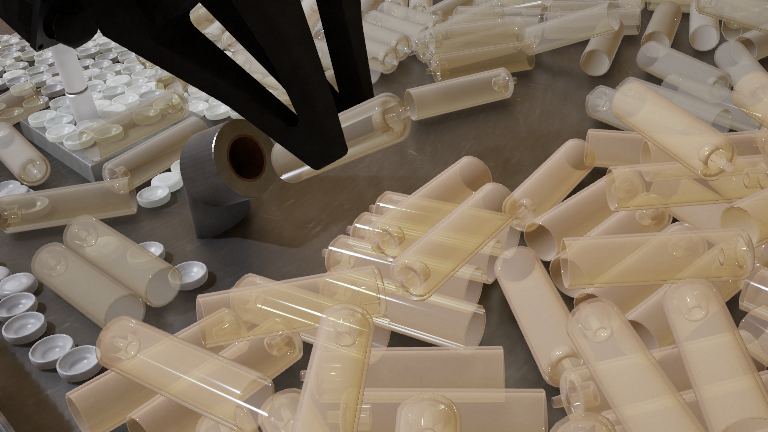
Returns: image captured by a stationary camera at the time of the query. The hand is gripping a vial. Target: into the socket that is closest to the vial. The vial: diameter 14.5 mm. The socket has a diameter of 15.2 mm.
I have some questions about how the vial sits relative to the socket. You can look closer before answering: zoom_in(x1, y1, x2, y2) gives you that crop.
zoom_in(170, 50, 410, 290)
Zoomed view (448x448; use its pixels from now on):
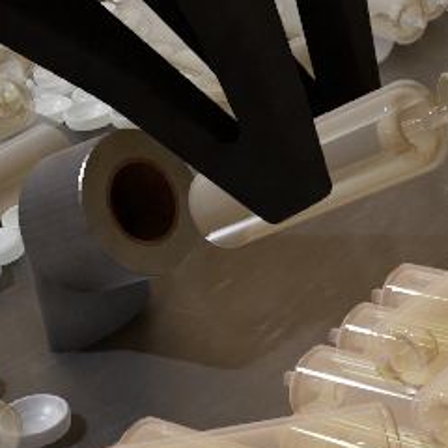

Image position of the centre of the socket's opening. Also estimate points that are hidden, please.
[143, 201]

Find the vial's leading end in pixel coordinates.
[221, 208]

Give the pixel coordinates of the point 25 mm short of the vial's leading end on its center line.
[315, 168]

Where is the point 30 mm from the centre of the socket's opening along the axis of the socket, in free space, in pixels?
[249, 166]

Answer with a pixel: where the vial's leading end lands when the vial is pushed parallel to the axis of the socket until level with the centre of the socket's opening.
[130, 235]

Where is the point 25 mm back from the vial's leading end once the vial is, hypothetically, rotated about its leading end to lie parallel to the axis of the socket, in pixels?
[321, 177]

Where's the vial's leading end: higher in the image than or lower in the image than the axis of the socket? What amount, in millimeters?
5.3 mm lower

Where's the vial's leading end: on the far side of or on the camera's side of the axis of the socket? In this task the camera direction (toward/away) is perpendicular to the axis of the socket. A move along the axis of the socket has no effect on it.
Camera's side

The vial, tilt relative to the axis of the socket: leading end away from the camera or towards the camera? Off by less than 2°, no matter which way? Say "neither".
neither

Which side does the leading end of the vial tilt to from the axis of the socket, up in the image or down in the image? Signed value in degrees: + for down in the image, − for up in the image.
+4
